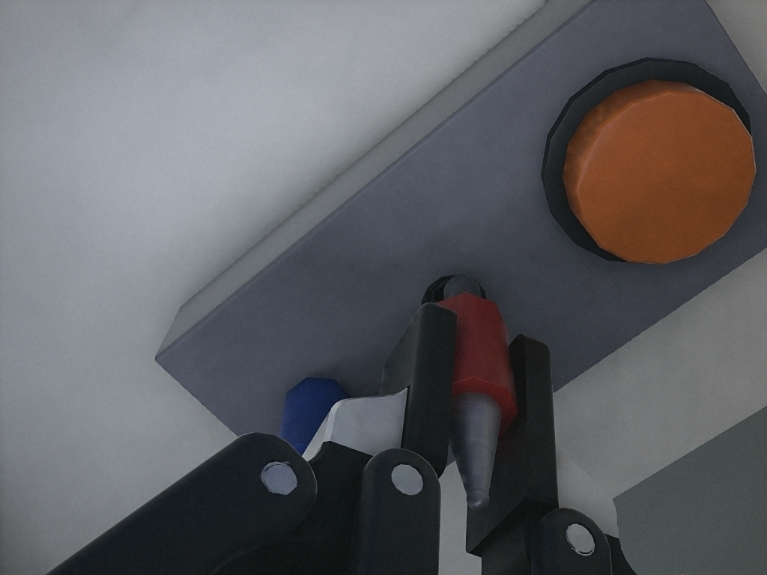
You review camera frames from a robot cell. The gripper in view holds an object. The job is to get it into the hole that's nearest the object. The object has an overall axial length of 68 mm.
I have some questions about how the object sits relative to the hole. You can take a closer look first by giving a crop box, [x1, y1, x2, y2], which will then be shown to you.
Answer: [390, 200, 560, 370]
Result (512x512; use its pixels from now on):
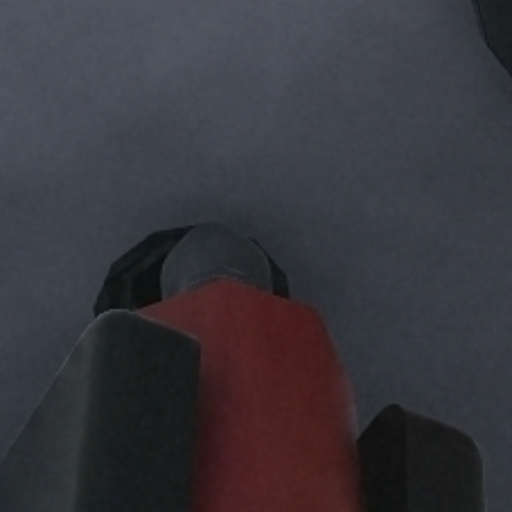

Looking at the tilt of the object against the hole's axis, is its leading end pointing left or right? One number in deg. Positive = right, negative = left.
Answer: 5

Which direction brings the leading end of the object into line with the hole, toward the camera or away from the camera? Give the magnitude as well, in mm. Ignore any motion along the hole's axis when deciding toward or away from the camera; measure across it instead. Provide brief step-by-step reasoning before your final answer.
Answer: Leading end at (213, 249), hole at (193, 315)
Gap along the axis ≈ 3.1 mm
Pushed straight in, it lands at (209, 232)
Its miss has a component of 77.1 px toward the camera
Scale that way ≈ 11.93 px/mm
Offset = 77.1 / 11.93 = 6.5 mm
Final answer: Away, 6.5 mm

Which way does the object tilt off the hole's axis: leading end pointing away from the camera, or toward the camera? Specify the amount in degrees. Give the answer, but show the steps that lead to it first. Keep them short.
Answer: Leading end at (213, 249)
30 mm back along its center line: (232, 488)
If it were straight, that would be at (260, 436)
The difference has a component of 46.9 px away from the camera
At about 13.77 px/mm, that's 46.9 / 13.77 = 3.4 mm
Its rear end leans asin(3.4 / 30) = 7° that way, so its leading end points toward the camera
Final answer: Toward, 7°

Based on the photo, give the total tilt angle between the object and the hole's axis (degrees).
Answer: 8°
